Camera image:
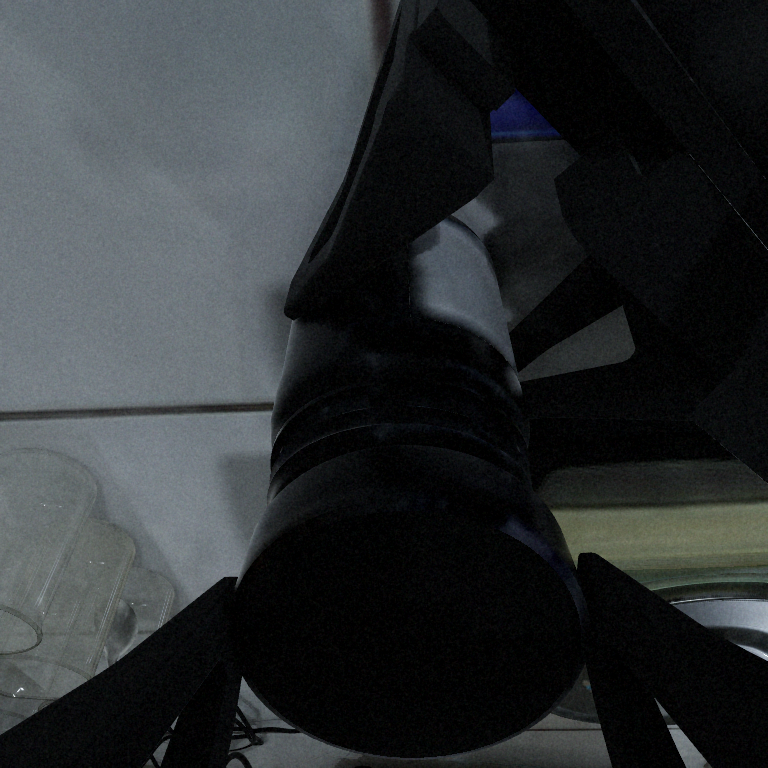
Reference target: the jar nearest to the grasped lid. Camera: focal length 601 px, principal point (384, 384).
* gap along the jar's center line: 12.3 mm
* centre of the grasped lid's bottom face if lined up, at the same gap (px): (401, 583)
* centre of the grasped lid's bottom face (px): (407, 580)
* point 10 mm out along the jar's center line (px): (401, 572)
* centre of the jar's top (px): (400, 530)
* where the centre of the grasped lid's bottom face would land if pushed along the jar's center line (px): (406, 528)
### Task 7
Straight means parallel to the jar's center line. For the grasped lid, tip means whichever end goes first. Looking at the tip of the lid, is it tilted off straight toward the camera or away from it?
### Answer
Away
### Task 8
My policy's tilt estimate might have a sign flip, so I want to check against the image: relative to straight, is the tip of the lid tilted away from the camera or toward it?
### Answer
The tip is tilted away from the camera.
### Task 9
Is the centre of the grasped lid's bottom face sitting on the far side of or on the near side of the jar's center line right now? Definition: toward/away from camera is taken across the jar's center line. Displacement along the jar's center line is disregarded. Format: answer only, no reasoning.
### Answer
near side
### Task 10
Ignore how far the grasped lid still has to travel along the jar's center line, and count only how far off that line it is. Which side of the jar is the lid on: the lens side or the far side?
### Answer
the lens side
